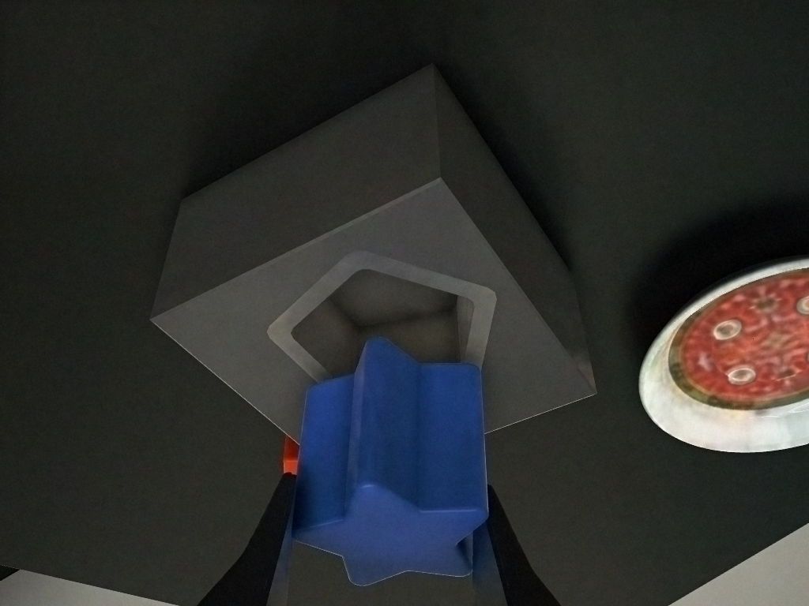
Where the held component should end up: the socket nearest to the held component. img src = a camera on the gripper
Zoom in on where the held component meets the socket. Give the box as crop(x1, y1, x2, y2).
crop(200, 130, 660, 590)
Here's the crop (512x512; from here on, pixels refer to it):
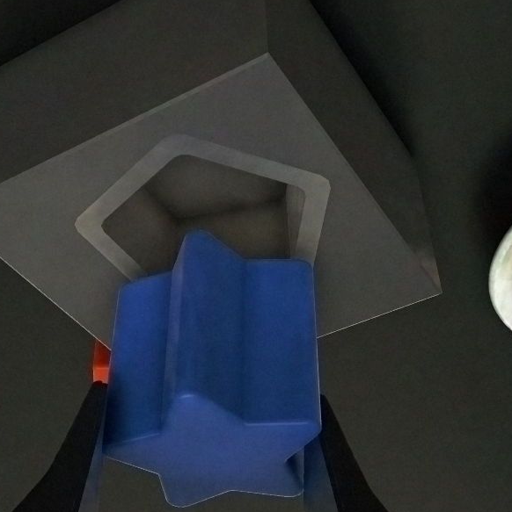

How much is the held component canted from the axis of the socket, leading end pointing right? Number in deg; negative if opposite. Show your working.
Leading end at [220, 294]
30 mm back along its center line: [217, 413]
If it were straight, that would be at [221, 413]
The difference has a component of 4.4 px left
At about 5.04 px/mm, that's 4.4 / 5.04 = 0.9 mm
Its tail end leans asin(0.9 / 30) = 2° that way, so its leading end points right
Answer: +2

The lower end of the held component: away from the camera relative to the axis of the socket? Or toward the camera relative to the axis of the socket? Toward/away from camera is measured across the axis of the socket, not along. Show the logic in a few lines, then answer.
Leading end at [220, 294], socket at [209, 230]
Gap along the axis ≈ 4.8 mm
Pushed straight in, it lands at [220, 277]
Its miss has a component of 46.9 px away from the camera
Scale that way ≈ 3.02 px/mm
Offset = 46.9 / 3.02 = 15.5 mm
Answer: away

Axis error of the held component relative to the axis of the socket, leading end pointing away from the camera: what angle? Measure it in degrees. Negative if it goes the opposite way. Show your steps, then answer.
Leading end at [220, 294]
30 mm back along its center line: [217, 413]
If it were straight, that would be at [221, 413]
The difference has a component of 0.6 px away from the camera
At about 2.73 px/mm, that's 0.6 / 2.73 = 0.2 mm
Its tail end leans asin(0.2 / 30) = 0° that way
Answer: 0
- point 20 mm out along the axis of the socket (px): [209, 305]
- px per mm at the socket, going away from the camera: 3.2
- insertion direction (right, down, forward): [-0.01, -0.71, 0.70]
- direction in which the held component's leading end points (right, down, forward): [0.02, -0.71, 0.70]
